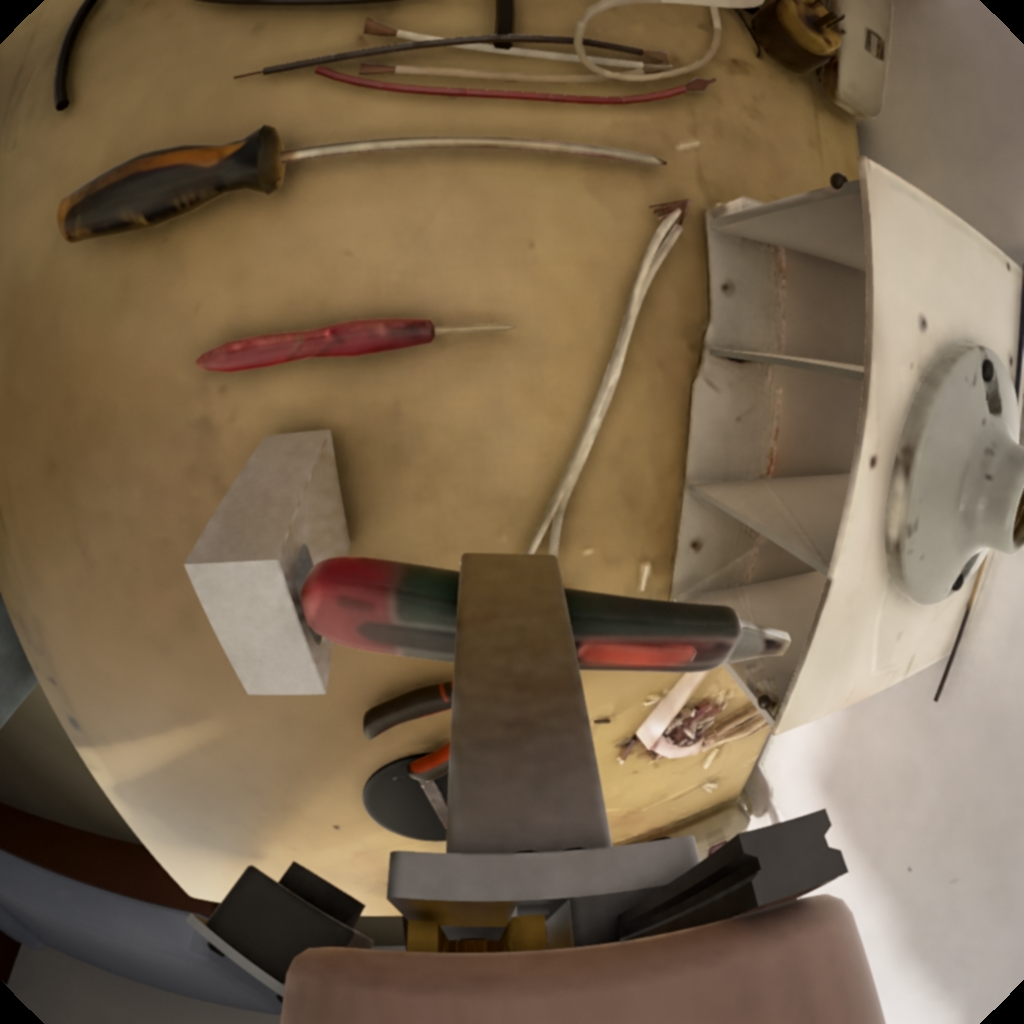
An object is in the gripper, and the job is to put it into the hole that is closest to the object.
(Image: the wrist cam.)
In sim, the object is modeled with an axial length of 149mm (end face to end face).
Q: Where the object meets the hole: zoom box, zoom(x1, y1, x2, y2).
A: zoom(250, 400, 740, 890)
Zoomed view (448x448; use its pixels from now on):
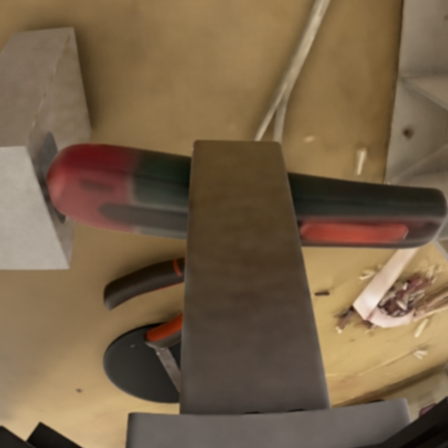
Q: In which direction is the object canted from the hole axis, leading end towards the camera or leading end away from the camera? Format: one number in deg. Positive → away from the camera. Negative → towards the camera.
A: 9
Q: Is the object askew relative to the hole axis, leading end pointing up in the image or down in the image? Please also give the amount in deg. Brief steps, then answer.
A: Leading end at (57, 179)
50 mm back along its center line: (203, 200)
If it were straight, that would be at (203, 170)
The difference has a component of 29.3 px down in the image
At about 3.06 px/mm, that's 29.3 / 3.06 = 9.6 mm
Its tail end leans asin(9.6 / 50) = 11° that way, so its leading end points up in the image
=> 11° up
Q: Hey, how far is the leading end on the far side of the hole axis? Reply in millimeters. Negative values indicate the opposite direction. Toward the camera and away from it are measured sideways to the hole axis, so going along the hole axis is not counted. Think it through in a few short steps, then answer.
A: Leading end at (57, 179), hole at (55, 178)
Gap along the axis ≈ 2.6 mm
Pushed straight in, it lands at (49, 180)
Its miss has a component of 6.2 px towards the camera
Scale that way ≈ 0.79 px/mm
Offset = 6.2 / 0.79 = 7.8 mm
=> -7.8
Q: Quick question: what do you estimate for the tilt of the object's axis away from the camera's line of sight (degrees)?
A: 66
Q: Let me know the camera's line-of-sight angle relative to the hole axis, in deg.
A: 74
